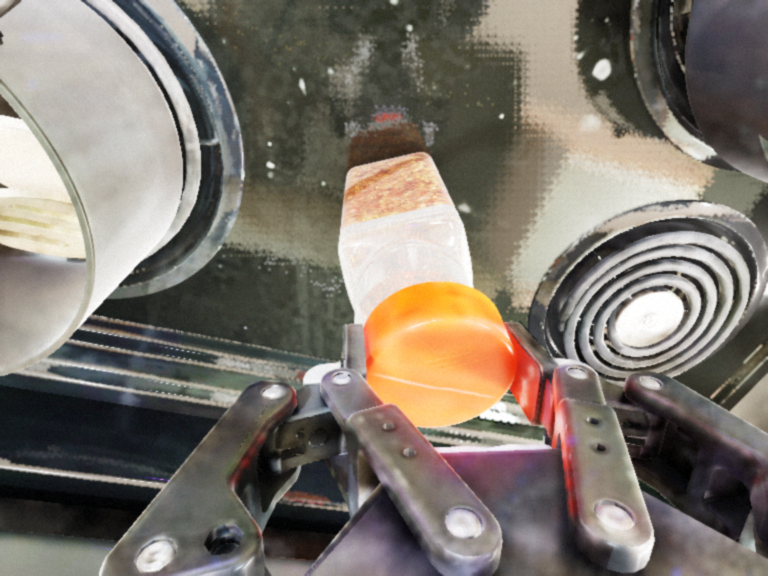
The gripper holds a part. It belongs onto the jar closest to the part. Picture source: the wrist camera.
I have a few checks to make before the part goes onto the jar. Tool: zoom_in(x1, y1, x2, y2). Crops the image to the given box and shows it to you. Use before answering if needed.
zoom_in(320, 150, 590, 420)
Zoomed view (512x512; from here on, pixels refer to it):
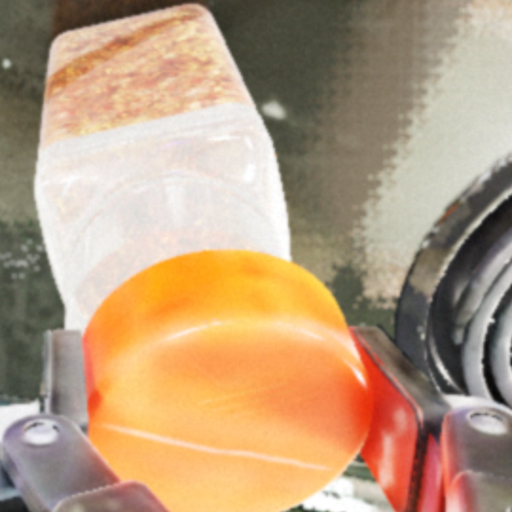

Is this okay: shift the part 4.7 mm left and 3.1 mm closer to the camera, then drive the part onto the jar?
No. Tilt the part's tail end 4° closer to the camera, pivoting on its leading end. Then make that move, and push it straight on.

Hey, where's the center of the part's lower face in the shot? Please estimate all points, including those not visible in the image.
(210, 357)

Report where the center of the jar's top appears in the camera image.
(183, 332)

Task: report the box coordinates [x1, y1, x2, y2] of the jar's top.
[65, 229, 301, 420]

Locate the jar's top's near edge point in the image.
(163, 230)

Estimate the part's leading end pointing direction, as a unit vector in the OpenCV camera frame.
[-0.07, -0.58, 0.81]

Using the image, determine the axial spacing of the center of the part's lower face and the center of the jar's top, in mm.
6.1 mm

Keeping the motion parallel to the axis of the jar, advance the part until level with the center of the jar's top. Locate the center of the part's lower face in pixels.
(207, 339)
